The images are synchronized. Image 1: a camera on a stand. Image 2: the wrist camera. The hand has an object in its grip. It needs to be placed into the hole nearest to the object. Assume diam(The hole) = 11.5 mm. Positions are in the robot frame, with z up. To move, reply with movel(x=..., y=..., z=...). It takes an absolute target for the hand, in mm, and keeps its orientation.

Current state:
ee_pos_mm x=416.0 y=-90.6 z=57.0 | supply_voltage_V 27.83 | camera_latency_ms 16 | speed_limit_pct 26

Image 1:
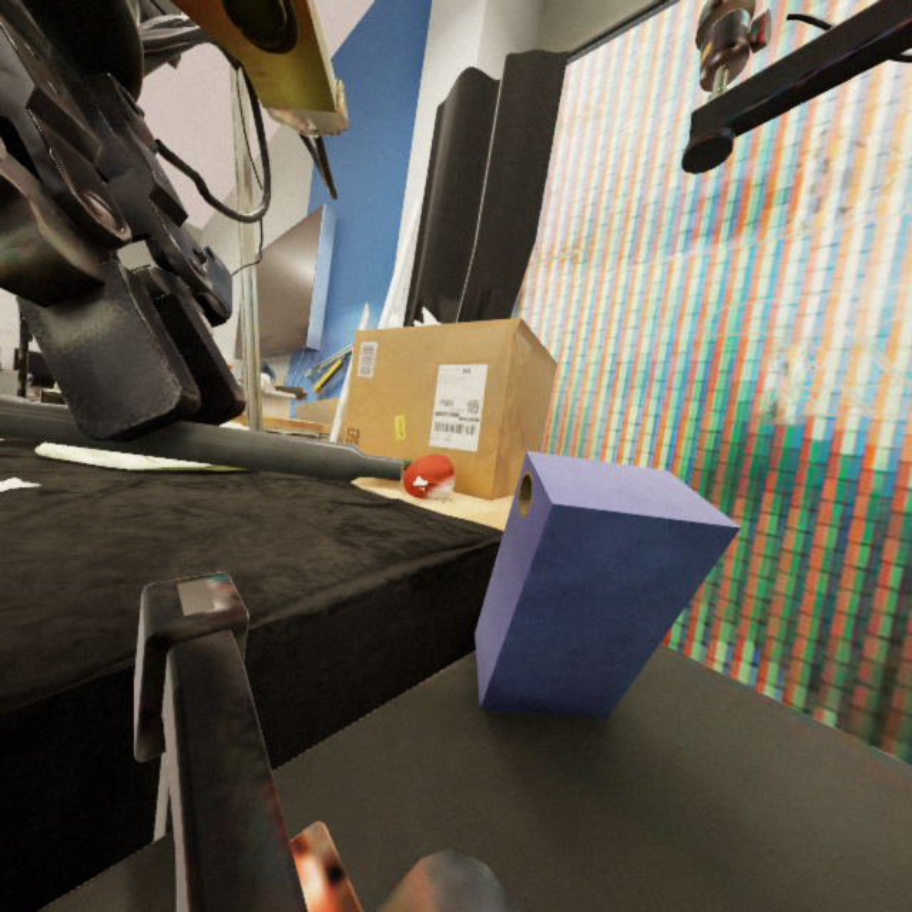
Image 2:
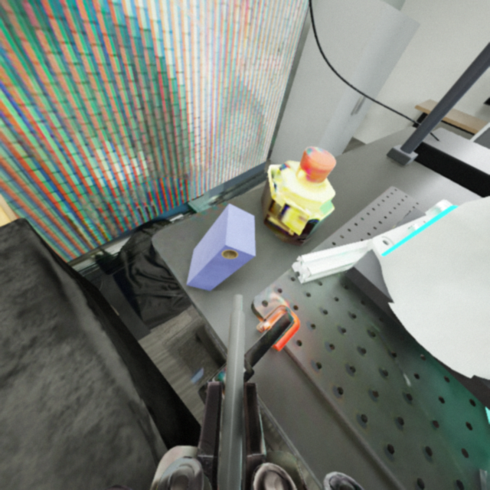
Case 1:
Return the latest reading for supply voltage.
27.83 V
